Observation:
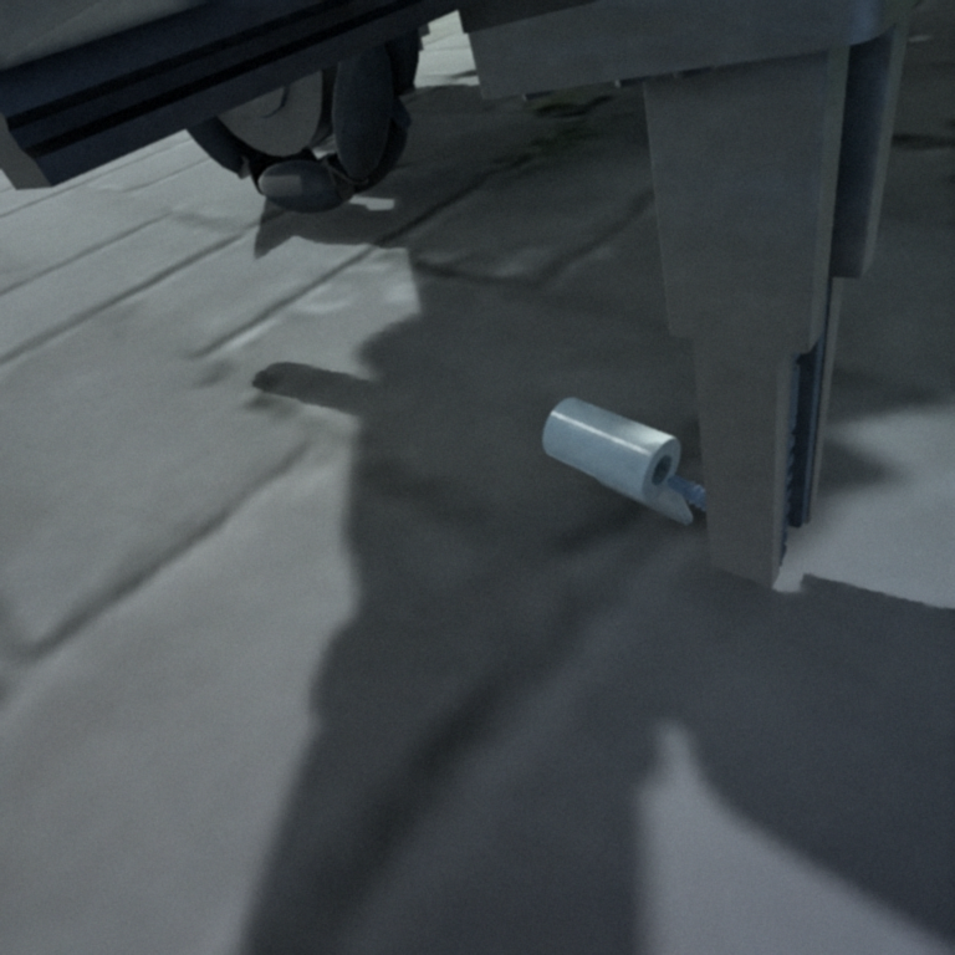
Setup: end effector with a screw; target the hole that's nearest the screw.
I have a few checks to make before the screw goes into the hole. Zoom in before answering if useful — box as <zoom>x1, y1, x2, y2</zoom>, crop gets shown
<zoom>640, 400, 770, 530</zoom>
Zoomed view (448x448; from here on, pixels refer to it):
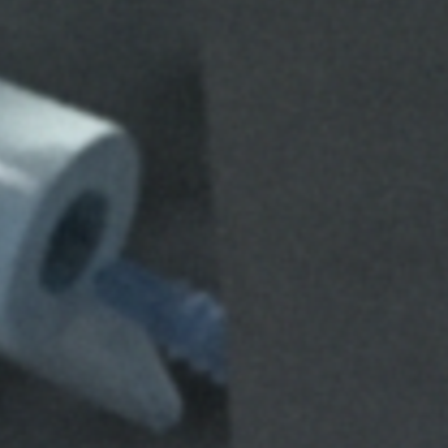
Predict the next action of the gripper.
Tilt the screw's back end 5.1° up in the image and 7.3° closer to the camera, pivoting on its leading end. Move the screw 1.3 mm up in the image and 3.9 mm closer to the camera. Then slide it straight in.
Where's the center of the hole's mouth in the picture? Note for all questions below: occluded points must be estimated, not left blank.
[74, 241]
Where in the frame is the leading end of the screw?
[88, 269]
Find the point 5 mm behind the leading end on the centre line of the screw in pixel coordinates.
[157, 307]
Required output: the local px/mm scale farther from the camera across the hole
6.3
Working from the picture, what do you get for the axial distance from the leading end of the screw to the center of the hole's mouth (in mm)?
0.0
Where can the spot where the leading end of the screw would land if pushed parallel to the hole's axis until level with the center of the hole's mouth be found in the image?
[88, 269]
